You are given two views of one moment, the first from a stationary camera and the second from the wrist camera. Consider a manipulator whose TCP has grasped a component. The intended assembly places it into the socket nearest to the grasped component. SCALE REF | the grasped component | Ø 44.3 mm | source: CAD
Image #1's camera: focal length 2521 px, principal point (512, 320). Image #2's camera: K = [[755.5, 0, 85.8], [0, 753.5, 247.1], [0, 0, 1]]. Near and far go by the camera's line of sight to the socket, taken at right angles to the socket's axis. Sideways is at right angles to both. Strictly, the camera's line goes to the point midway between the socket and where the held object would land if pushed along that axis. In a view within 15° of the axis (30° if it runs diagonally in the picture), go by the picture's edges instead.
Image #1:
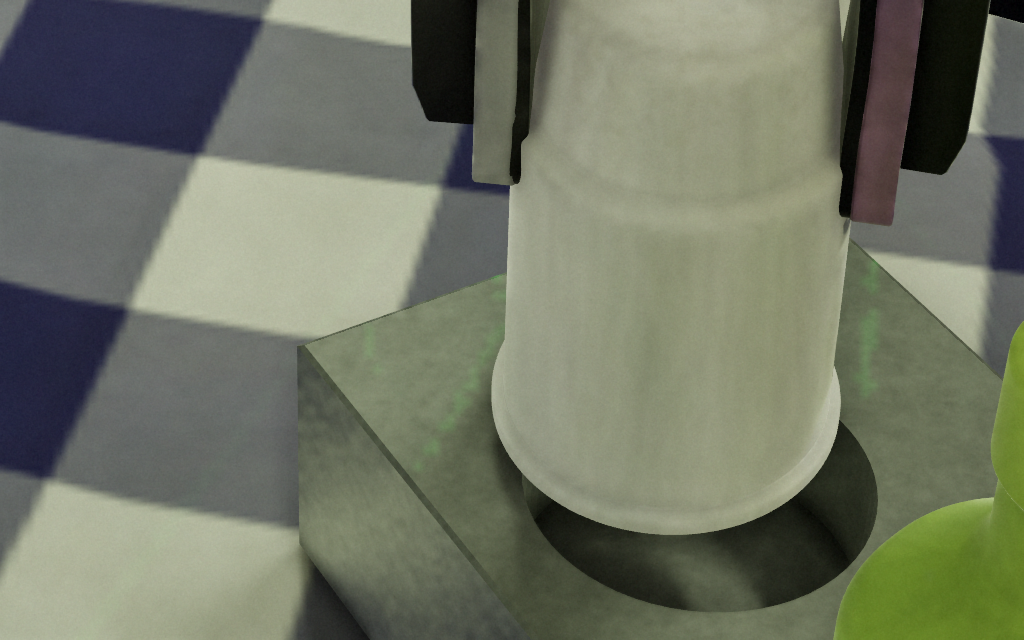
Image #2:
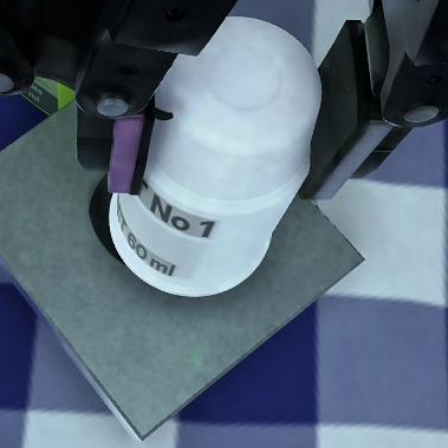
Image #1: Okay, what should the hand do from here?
Tilt the component's rear end 6 degrees away from the camera, pivoting on its leading end. Move the component 6 mm right and 8 mm towards the camera. Then push it straight in.
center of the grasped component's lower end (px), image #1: (664, 400)
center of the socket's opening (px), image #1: (699, 480)
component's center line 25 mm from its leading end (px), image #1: (675, 262)
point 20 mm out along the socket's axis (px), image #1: (715, 362)
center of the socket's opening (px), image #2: (167, 200)
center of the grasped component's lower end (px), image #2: (189, 219)
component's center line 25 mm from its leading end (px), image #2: (204, 180)
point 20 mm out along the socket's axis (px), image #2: (174, 176)
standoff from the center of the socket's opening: 6 mm
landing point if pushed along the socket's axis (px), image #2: (187, 225)
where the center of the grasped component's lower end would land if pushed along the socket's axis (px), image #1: (660, 434)

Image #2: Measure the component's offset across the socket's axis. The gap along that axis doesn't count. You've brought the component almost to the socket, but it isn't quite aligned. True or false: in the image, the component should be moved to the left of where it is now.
True

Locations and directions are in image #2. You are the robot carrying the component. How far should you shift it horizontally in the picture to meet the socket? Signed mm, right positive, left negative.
-8 mm
